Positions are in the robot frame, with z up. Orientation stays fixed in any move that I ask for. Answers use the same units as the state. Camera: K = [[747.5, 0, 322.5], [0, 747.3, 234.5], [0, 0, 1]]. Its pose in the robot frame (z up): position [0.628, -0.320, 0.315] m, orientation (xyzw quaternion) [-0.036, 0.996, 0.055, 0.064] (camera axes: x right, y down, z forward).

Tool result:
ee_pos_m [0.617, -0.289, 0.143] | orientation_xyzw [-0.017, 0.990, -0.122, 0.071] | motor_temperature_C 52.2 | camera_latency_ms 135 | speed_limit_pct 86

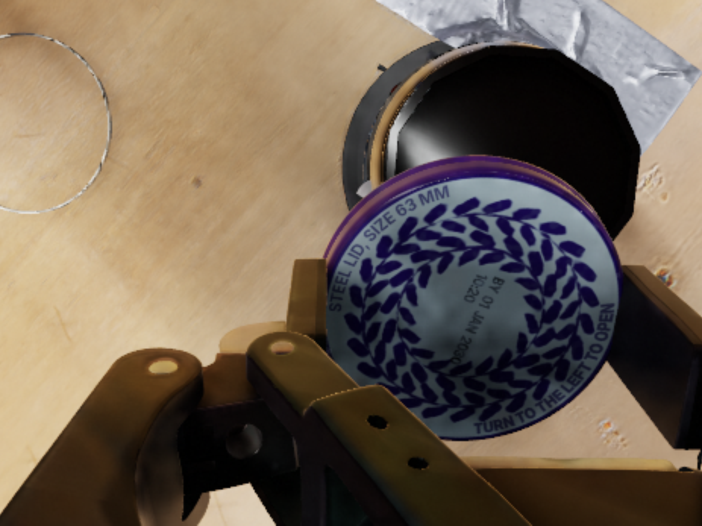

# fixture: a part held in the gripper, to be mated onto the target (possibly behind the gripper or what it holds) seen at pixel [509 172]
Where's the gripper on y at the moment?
-0.289 m
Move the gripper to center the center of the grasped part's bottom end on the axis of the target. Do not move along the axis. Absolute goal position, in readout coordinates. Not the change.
[0.608, -0.318, 0.143]
